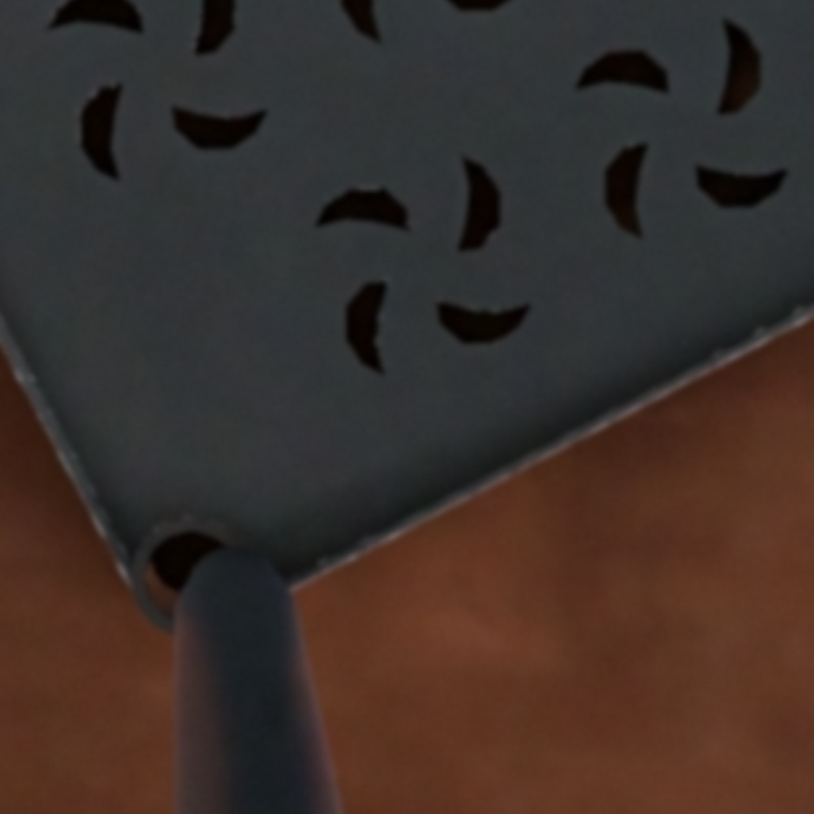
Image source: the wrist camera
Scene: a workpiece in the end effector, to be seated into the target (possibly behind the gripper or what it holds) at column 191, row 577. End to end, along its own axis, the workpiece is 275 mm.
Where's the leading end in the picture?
(233, 591)

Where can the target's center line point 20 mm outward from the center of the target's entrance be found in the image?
(191, 588)

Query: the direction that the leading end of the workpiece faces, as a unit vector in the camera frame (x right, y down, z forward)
[-0.05, -0.24, 0.97]

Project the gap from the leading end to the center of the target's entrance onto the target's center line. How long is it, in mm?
Hard to tell from nearly end-on: roughly 0 to 22 mm. A look from the side would help.

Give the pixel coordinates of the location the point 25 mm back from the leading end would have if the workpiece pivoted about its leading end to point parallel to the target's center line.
(236, 606)

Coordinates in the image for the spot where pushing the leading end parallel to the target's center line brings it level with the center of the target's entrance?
(232, 590)

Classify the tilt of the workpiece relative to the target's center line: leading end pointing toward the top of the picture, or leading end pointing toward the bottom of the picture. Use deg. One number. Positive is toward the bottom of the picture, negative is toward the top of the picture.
-7

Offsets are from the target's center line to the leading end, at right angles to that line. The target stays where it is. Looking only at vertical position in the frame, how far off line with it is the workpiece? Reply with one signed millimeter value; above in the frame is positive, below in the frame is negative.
-1.8 mm
